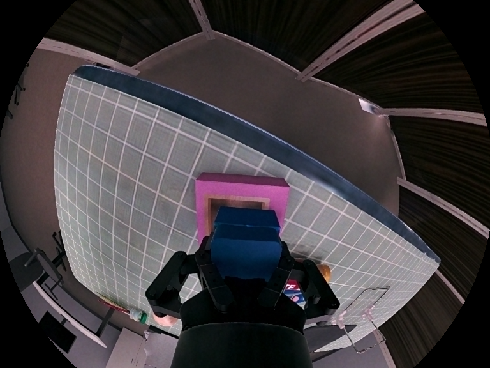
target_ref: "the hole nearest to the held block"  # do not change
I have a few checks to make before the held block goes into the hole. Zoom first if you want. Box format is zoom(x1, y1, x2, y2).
zoom(180, 160, 310, 290)
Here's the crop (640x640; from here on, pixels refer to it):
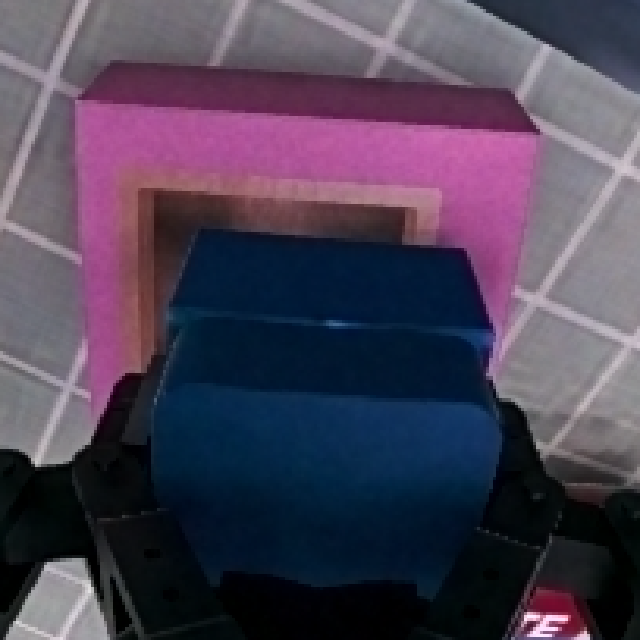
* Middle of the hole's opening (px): (270, 318)
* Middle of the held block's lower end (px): (321, 354)
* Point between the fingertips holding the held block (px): (319, 404)
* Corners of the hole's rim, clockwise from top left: (137, 187), (419, 207), (387, 427), (142, 409)
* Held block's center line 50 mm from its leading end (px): (318, 487)
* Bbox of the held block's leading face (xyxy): [192, 226, 468, 460]
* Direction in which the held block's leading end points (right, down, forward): [0.01, -0.27, 0.96]
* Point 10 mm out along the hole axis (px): (268, 341)
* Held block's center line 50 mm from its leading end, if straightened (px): (321, 496)
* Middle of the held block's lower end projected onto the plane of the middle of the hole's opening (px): (321, 338)

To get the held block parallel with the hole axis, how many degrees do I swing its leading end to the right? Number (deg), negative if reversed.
-1

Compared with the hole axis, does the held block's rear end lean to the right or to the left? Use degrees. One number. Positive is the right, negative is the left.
-1

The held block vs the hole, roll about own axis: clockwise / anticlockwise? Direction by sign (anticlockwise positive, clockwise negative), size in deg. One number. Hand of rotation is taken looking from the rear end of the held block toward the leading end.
0

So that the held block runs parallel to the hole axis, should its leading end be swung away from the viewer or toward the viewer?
Toward

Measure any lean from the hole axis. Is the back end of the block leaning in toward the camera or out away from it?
toward

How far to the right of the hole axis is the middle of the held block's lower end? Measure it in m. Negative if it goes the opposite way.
0.0130

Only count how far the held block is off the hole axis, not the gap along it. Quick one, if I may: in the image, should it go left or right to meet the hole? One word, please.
left

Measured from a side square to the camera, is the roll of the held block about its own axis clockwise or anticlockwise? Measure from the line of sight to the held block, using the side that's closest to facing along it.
Clockwise

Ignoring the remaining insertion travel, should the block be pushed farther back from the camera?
No.
